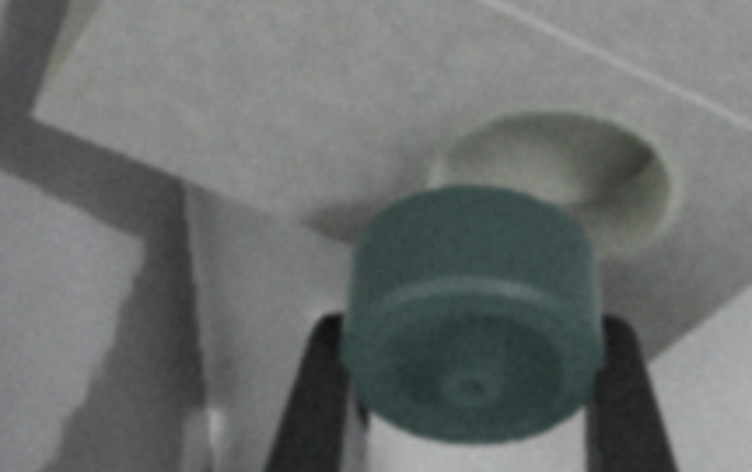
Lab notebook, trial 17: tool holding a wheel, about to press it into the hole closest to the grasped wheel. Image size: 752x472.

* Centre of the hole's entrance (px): x=548, y=192
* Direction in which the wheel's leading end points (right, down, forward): [0.04, -0.59, 0.80]
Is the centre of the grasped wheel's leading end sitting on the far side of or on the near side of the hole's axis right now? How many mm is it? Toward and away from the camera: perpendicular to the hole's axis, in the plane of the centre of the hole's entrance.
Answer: Near side, 2 mm
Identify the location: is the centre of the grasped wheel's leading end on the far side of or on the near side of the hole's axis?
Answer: Near side
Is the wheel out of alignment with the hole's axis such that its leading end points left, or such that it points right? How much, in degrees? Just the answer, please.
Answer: Left, 1°
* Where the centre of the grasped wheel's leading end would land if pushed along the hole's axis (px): x=476, y=179
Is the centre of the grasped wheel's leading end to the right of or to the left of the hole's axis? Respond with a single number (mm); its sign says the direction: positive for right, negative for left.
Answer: -7
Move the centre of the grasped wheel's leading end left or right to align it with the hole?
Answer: Right
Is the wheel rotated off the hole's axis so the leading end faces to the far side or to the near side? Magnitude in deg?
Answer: Far side, 4°
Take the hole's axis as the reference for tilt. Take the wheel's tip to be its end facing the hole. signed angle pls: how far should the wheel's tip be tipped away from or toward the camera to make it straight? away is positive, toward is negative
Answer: -4°
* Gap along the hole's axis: 9 mm
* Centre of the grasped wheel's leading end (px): x=473, y=264
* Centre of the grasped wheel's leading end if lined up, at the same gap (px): x=549, y=278
